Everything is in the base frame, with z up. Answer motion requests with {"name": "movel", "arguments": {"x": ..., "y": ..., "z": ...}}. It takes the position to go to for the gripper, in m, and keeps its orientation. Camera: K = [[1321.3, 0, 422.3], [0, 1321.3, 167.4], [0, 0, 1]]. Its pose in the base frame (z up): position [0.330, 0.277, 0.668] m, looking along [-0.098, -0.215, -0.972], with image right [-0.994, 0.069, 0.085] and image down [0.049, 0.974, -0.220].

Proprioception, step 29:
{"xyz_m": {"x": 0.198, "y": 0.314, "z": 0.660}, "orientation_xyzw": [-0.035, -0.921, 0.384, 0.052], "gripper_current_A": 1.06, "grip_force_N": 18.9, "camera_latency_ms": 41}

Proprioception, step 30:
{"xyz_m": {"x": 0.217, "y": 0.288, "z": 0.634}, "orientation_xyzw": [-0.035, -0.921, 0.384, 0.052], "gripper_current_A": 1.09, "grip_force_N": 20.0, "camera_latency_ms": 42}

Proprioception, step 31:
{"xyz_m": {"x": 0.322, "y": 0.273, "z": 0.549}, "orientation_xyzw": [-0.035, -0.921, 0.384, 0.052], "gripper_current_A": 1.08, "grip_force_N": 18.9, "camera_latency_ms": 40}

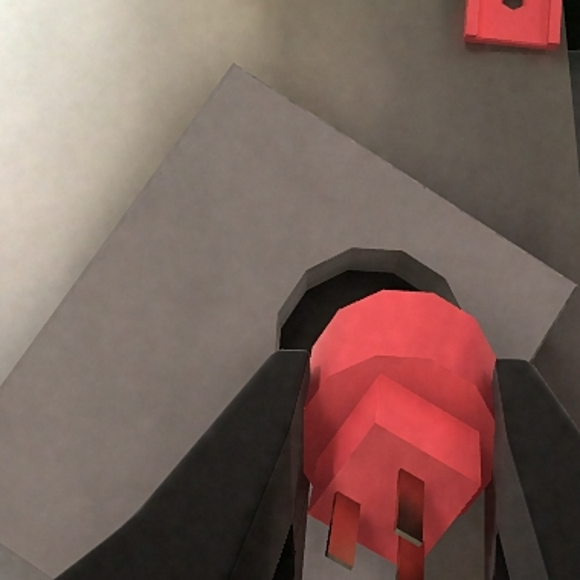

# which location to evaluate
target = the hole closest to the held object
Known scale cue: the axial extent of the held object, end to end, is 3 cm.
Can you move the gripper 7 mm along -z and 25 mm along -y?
{"name": "movel", "arguments": {"x": 0.322, "y": 0.248, "z": 0.542}}
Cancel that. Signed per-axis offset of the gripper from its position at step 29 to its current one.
{"x": 0.124, "y": -0.041, "z": -0.111}
